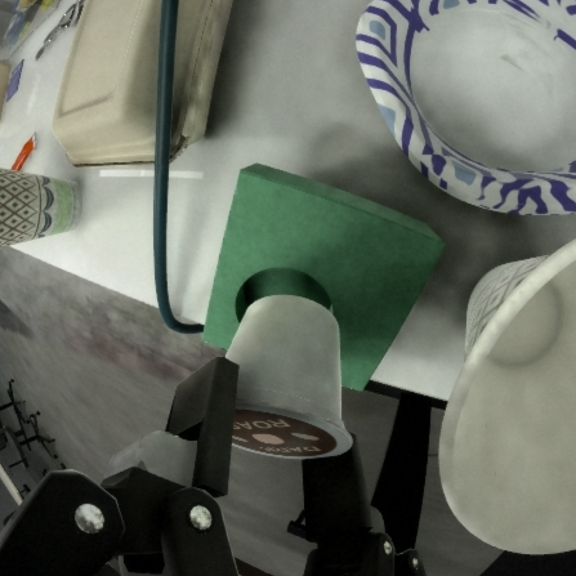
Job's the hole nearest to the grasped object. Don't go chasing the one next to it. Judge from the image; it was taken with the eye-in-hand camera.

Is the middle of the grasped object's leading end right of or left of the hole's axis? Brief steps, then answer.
Leading end at (291, 327), hole at (283, 312)
Gap along the axis ≈ 15.5 mm
Pushed straight in, it lands at (295, 307)
Its miss has a component of 10.6 px right
Scale that way ≈ 2.33 px/mm
Offset = 10.6 / 2.33 = 4.5 mm
Answer: Right
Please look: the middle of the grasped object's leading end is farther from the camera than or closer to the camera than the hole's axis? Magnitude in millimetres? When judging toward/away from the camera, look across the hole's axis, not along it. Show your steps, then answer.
Leading end at (291, 327), hole at (283, 312)
Gap along the axis ≈ 15.5 mm
Pushed straight in, it lands at (295, 307)
Its miss has a component of 7.9 px closer to the camera
Scale that way ≈ 1.99 px/mm
Offset = 7.9 / 1.99 = 4.0 mm
Answer: 4.0 mm closer
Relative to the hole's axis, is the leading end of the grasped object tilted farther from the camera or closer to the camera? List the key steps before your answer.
Leading end at (291, 327)
30 mm back along its center line: (277, 397)
If it were straight, that would be at (280, 380)
The difference has a component of 20.8 px farther from the camera
At about 2.16 px/mm, that's 20.8 / 2.16 = 9.6 mm
Its rear end leans asin(9.6 / 30) = 19° that way, so its leading end points closer to the camera
Answer: Closer
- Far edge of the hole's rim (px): (275, 350)
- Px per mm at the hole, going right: 2.3
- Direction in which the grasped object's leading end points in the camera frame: [0.18, -0.71, 0.68]
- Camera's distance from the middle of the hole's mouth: 13.9 cm
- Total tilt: 19°
